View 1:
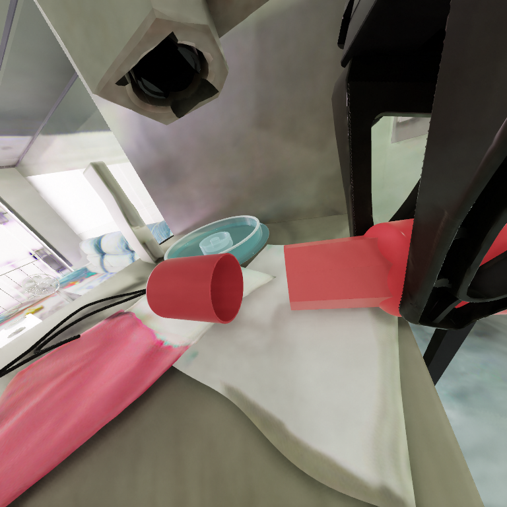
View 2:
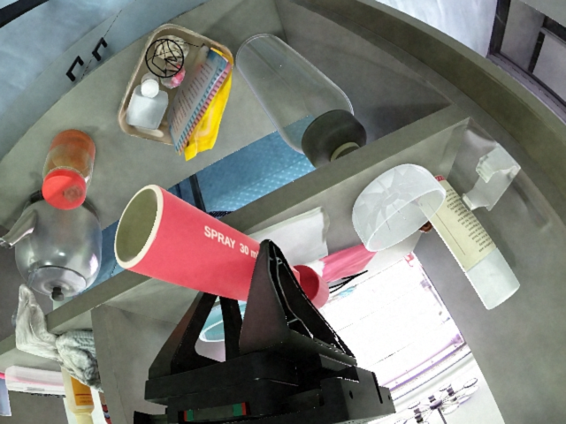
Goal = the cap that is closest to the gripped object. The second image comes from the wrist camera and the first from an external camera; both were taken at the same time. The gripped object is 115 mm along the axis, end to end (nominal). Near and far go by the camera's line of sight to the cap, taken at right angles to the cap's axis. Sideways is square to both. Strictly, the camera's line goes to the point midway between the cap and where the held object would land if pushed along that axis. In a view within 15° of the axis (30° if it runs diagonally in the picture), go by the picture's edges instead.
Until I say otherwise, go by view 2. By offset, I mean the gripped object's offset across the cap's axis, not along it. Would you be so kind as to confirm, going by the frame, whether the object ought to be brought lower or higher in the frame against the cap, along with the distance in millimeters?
Higher, 4.3 mm

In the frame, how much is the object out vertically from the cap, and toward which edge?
4.3 mm, toward the bottom edge

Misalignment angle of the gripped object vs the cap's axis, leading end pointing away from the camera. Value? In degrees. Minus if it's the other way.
-6

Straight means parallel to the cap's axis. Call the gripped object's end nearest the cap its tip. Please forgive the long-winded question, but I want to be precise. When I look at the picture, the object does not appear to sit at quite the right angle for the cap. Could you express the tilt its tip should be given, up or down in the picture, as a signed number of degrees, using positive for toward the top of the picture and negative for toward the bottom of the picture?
-5°

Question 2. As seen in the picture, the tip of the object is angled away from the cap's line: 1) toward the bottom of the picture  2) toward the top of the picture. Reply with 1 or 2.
2
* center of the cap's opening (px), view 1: [229, 286]
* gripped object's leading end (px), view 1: [287, 276]
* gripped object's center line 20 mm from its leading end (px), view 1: [335, 272]
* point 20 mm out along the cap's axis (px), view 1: [269, 286]
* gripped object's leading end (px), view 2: [282, 283]
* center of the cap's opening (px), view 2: [298, 285]
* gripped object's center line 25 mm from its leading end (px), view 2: [262, 276]
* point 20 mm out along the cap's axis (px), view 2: [289, 279]
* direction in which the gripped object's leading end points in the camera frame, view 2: [0.50, 0.39, 0.77]
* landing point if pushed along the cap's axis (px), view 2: [296, 290]
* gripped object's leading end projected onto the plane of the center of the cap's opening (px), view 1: [230, 277]
